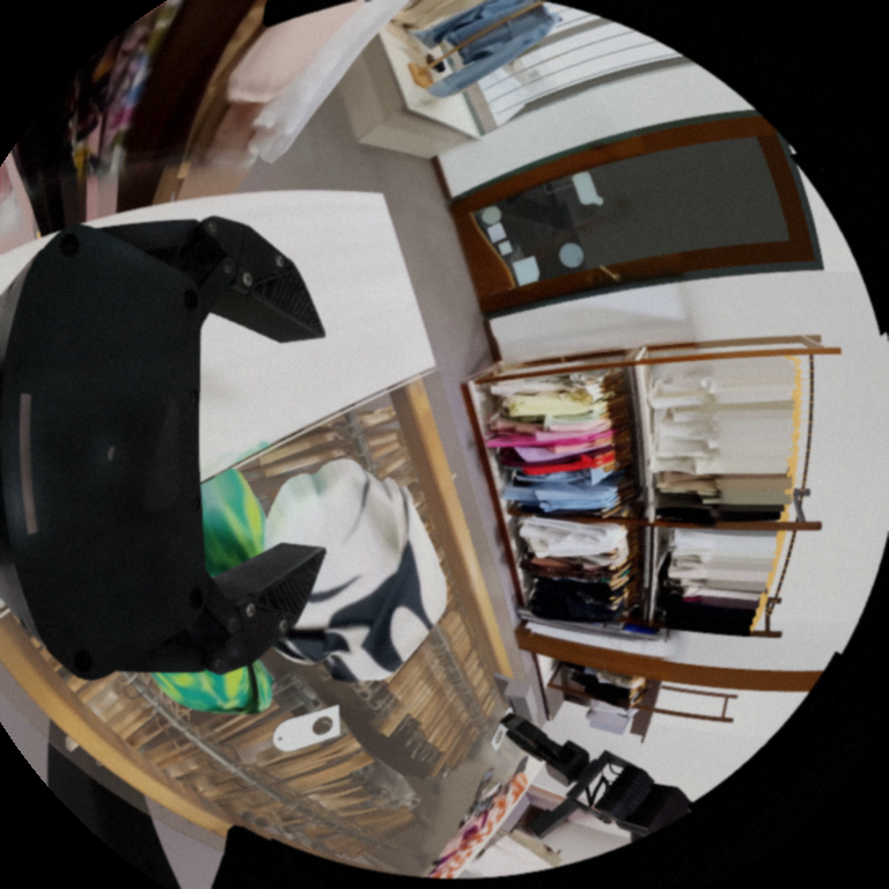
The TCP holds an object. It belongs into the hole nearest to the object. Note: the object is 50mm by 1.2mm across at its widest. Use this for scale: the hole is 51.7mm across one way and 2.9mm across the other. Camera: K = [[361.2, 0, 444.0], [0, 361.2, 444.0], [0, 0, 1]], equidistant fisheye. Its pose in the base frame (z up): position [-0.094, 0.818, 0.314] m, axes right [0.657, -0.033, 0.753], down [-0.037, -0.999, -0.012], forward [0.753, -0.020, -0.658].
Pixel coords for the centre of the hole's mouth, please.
[512, 706]
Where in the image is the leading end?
[511, 708]
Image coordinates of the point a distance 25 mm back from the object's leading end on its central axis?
[506, 719]
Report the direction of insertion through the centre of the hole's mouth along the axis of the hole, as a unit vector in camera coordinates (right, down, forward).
[0.41, -0.41, 0.81]
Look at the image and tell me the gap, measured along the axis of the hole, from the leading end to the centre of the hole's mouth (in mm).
1
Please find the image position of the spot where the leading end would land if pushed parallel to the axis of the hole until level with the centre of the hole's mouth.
[512, 708]
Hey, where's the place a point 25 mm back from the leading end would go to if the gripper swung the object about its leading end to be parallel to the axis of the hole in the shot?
[507, 719]
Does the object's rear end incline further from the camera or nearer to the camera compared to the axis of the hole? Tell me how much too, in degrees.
0°
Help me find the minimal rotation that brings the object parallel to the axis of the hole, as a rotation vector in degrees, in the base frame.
[-1, 2, 1]
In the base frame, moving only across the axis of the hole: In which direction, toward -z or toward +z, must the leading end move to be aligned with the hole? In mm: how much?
Can't tell exactly from this view: somewhere between 0 mm and 11 mm +z. I'd look again from closer, or from another side.
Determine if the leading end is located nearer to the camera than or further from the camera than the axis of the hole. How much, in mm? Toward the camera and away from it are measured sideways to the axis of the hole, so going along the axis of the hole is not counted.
Hard to tell from this view: probably between 3 mm nearer and 21 mm further. I'd look again from closer, or from another side.
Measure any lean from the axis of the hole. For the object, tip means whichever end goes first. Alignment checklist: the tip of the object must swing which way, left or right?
left
